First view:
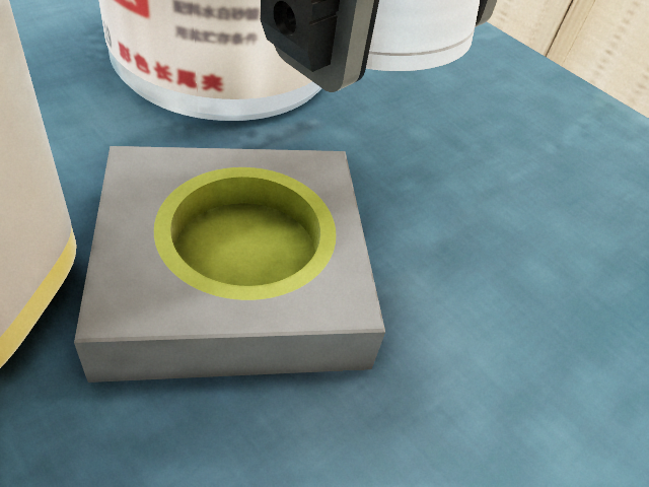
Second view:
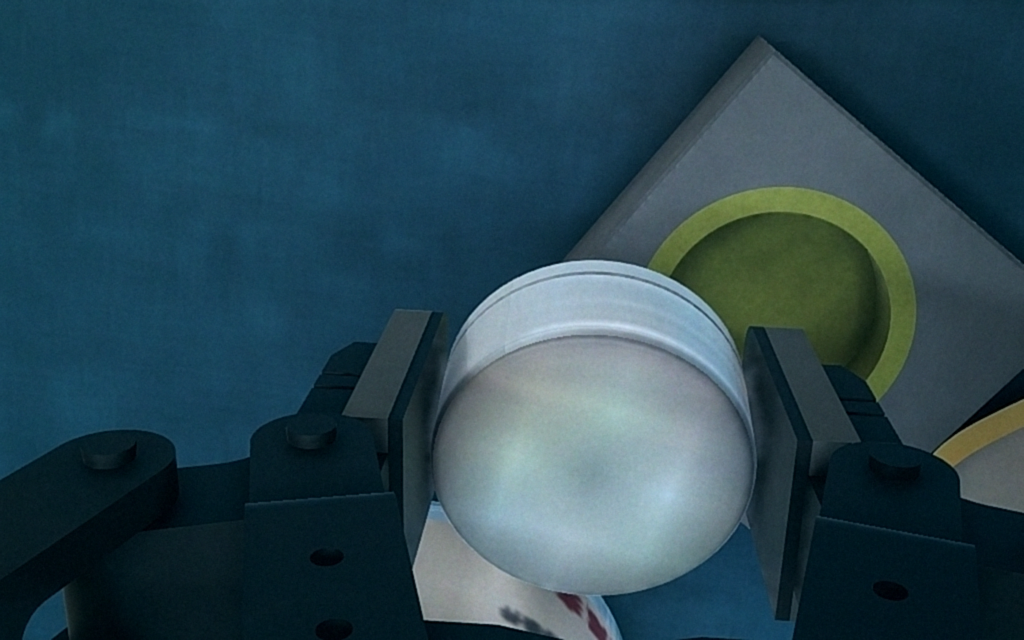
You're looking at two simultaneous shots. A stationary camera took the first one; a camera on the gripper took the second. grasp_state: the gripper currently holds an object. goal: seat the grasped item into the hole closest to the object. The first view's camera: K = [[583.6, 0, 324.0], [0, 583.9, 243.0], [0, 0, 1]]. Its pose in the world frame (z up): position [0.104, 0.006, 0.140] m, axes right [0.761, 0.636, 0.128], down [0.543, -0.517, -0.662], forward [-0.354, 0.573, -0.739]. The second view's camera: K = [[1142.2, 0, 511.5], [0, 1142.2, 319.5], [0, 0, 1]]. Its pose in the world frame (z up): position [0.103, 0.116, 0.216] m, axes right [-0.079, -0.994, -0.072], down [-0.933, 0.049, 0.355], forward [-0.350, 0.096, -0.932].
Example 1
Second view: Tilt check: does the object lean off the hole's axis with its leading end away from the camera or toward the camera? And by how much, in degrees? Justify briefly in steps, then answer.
Leading end at [593, 393]
10 mm back along its center line: [592, 435]
If it were straight, that would be at [592, 426]
The difference has a component of 9.2 px away from the camera
At about 7.03 px/mm, that's 9.2 / 7.03 = 1.3 mm
Its tail end leans asin(1.3 / 10) = 7° that way, so its leading end points toward the camera
Answer: toward, 7°

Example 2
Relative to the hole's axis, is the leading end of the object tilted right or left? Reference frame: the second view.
right

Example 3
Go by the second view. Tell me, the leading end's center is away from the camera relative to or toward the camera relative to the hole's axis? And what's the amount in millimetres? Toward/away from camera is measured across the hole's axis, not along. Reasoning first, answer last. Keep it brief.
The second view: leading end at [593, 393], hole at [773, 322]
The first view: leading end at [384, 32], hole at [247, 226]
Let g be the gap along the axis, d the offset away from the second view's camera, and s the offset to the right in the second view
s ≈ -29.4 mm
In the second view it looks 0.5 mm out along the axis: 0.38 g + 0.91 d + 0.17 s = 0.5
In the first view it looks 47.7 mm out along the axis: 0.68 g + 0.41 d - 0.61 s = 47.7
Solving: g = 53.6 mm, d = -16.4 mm
Answer: toward, 16.4 mm
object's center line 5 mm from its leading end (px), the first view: [386, 10]
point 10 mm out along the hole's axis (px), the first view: [248, 201]
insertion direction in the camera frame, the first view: [-0.13, 0.66, 0.74]
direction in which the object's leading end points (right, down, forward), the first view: [-0.03, 0.74, 0.68]
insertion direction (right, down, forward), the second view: [0.07, -0.36, 0.93]
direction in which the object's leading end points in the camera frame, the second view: [0.07, -0.48, 0.87]
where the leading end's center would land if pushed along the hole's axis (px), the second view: [595, 270]
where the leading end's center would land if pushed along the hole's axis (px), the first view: [348, 195]
